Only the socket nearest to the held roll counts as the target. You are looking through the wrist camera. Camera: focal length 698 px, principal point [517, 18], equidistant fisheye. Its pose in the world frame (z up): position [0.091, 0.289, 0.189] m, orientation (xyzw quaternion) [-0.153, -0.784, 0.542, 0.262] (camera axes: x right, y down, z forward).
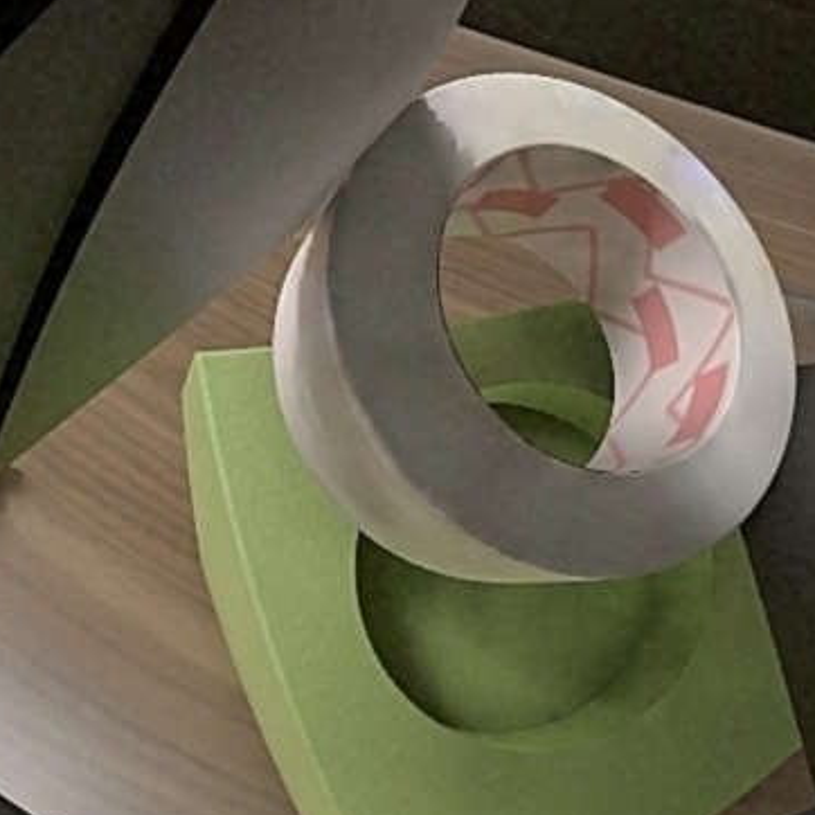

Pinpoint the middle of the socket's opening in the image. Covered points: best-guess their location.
[557, 565]

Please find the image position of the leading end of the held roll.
[497, 361]

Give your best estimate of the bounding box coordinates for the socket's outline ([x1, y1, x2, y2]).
[355, 382, 712, 751]

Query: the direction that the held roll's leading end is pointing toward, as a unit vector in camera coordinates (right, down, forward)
[-0.48, 0.64, 0.60]

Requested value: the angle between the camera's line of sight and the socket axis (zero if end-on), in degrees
31 degrees

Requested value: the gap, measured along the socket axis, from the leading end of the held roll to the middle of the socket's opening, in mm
16 mm

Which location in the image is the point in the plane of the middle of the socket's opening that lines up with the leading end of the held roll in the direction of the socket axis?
[454, 385]

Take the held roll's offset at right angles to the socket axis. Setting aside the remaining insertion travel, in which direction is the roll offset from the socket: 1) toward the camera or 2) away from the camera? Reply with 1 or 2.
1

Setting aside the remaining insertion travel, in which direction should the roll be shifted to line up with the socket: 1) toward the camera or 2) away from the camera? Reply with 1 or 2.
2

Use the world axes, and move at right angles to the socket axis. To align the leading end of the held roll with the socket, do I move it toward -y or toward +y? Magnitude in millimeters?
+y, 31 mm

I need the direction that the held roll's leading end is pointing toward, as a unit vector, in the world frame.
[0.01, -0.48, -0.88]

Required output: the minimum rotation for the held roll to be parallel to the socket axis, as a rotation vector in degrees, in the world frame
[0, 1, 0]

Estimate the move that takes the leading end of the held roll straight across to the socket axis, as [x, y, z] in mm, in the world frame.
[-5.9, 31.0, -17.2]

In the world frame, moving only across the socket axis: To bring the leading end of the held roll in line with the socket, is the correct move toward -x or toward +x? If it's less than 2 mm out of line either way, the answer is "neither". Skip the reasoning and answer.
-x
